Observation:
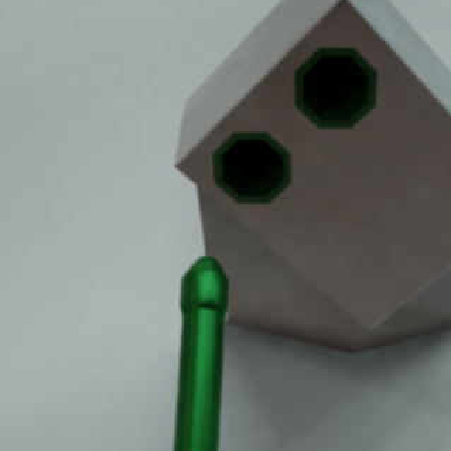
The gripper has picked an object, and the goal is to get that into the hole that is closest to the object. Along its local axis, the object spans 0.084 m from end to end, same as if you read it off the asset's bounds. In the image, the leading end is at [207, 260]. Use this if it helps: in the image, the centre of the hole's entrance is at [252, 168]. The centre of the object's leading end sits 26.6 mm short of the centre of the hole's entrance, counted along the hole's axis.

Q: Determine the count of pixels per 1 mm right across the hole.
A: 6.6
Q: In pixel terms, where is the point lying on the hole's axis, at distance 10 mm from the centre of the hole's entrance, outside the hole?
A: [250, 202]
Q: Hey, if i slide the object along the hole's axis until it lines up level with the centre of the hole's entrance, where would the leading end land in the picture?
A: [217, 162]
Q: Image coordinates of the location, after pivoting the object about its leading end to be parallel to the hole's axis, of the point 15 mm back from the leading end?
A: [199, 330]
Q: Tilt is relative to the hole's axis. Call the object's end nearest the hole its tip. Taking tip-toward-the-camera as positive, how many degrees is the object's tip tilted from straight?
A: 24 degrees
